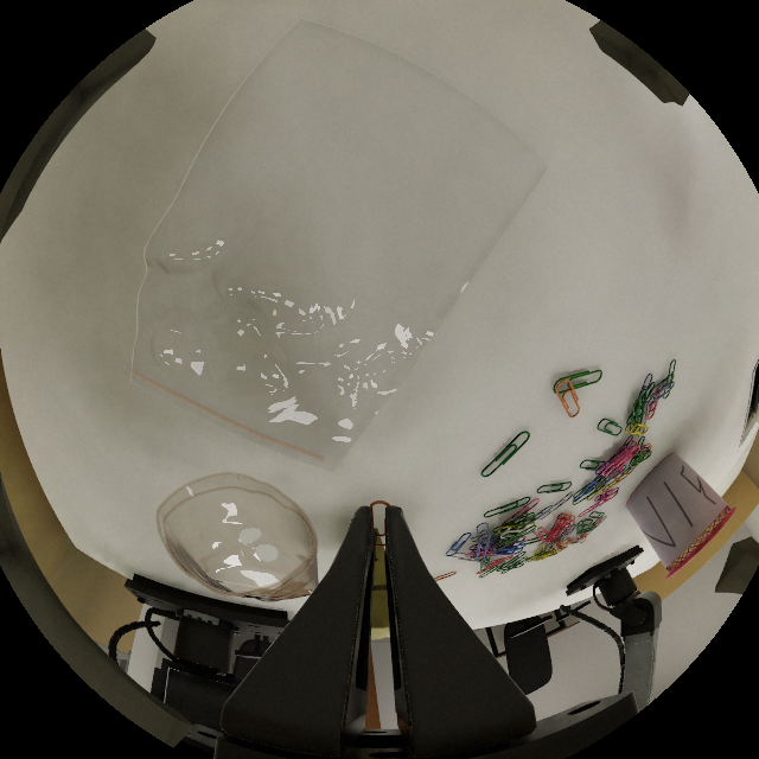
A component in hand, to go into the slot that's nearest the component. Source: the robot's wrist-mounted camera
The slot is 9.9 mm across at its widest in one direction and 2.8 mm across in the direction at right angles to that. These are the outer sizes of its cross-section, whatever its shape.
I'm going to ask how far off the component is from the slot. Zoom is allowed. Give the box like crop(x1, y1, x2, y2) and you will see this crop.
crop(290, 480, 420, 610)
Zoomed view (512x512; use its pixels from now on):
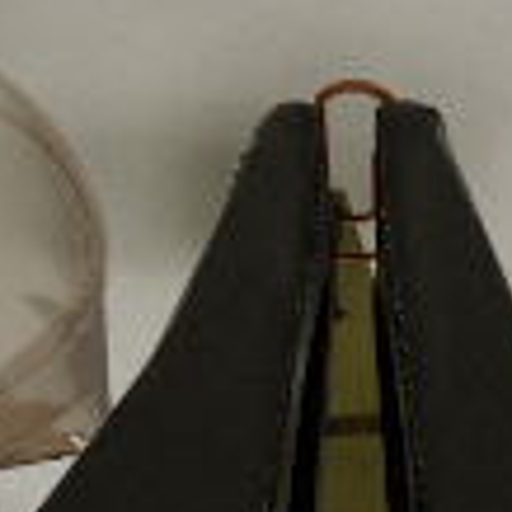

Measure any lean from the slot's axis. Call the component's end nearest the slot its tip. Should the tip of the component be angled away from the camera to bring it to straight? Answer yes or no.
no

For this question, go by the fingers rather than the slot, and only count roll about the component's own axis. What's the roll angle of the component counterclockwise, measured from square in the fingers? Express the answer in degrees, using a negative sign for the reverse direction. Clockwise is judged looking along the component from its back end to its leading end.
-3.8

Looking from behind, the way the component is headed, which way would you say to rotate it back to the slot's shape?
Counterclockwise.

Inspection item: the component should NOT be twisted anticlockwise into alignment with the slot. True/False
False

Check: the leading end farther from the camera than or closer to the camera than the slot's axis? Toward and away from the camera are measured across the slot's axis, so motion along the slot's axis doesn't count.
farther

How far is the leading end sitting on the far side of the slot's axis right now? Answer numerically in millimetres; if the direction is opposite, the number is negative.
5.3

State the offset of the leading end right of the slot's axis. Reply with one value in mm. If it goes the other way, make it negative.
-3.5

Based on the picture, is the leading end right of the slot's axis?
no

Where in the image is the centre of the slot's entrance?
(341, 425)

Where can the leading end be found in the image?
(353, 260)

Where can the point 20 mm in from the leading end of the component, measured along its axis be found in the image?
(350, 157)

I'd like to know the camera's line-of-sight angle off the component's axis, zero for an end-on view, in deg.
27.8

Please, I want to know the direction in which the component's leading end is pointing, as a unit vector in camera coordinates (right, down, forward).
[0.01, 0.87, 0.49]

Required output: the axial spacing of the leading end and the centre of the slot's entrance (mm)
33.6

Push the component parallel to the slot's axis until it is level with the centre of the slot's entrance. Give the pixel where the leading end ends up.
(323, 382)
